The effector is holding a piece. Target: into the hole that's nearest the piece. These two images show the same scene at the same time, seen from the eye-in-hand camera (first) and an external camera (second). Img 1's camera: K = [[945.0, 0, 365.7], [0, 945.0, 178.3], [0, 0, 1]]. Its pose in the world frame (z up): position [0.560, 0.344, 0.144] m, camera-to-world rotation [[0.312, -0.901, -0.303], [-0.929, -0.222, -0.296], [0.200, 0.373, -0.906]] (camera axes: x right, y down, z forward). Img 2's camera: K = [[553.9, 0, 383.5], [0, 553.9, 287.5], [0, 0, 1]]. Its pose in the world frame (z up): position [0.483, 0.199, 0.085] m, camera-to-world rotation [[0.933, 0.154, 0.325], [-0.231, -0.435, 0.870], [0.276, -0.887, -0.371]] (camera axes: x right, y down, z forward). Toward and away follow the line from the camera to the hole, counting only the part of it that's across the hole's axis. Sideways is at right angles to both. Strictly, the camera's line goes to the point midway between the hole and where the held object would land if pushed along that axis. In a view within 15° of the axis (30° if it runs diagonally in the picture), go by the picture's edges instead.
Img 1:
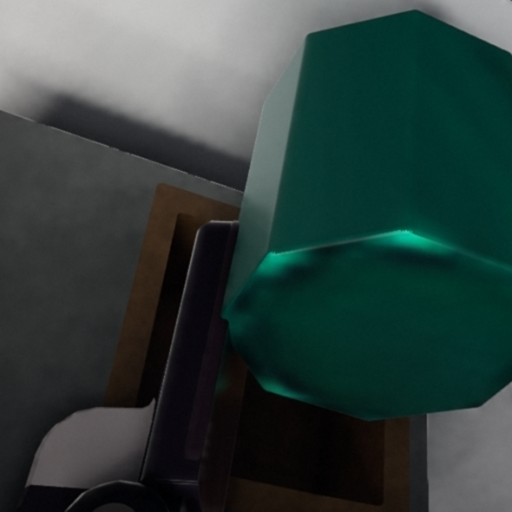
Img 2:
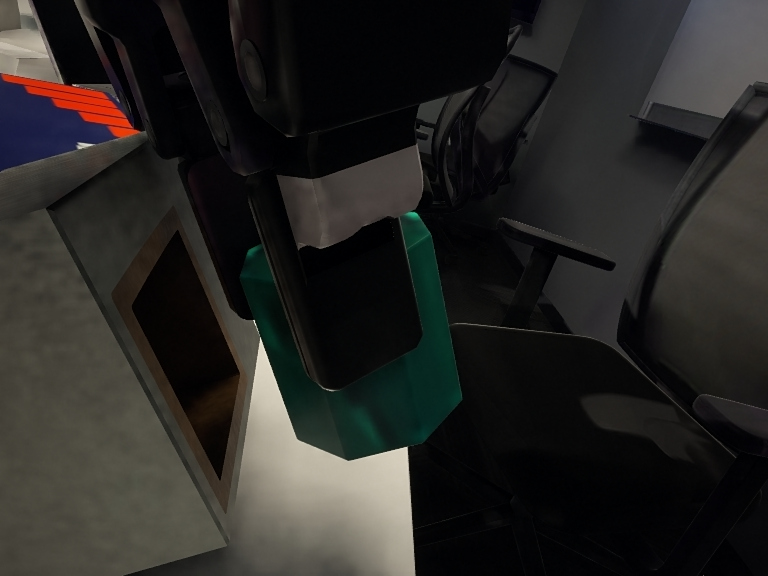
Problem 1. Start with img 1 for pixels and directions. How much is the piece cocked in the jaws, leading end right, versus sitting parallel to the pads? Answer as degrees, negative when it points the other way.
-26
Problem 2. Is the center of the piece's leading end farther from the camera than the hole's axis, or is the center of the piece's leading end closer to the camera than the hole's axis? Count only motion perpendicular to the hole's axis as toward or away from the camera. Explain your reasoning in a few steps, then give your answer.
Img 1: leading end at (329, 287), hole at (274, 353)
Img 2: leading end at (272, 345), hole at (197, 346)
Let g be the gap along the axis, d the offset away from img 1's camera, and s the offset to the right in img 1
s ≈ -0.3 mm
In img 1 it looks 12.5 mm out along the axis: 0.58 g + 0.82 d = 12.5
In img 2 it looks 14.8 mm out along the axis: 0.95 g - 0.02 d - 0.32 s = 14.8
Solving: g = 15.6 mm, d = 4.2 mm
Answer: Farther
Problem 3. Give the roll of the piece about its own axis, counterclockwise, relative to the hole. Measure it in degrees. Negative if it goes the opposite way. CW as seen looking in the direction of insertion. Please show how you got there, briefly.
Across its leading end, its midline runs from (272, 266) to (385, 307)
Matched to the hole, that would run from (272, 269) to (385, 305)
So it's rolled about 3° clockwise
Answer: -3
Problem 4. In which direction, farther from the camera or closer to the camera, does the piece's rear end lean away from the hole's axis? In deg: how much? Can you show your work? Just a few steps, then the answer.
If it were straight, the piece would be seen about 40° from end-on
It's seen about 42° from end-on
Its rear end leans 42 - 40 = 2° farther from the camera, so its leading end points closer to the camera
Answer: Farther, 2°
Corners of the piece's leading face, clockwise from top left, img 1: (289, 167), (391, 208), (377, 427), (252, 387)
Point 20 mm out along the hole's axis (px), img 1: (329, 291)
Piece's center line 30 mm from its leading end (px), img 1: (432, 167)
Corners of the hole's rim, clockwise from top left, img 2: (177, 228), (240, 374), (220, 482), (128, 303)
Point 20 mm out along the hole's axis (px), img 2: (286, 321)
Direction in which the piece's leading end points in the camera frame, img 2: [-0.97, 0.25, -0.02]
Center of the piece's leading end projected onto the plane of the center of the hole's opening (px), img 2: (202, 365)
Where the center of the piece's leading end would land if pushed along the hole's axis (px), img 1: (287, 335)
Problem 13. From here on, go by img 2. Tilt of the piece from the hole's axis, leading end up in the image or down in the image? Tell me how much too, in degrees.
Up, 1°
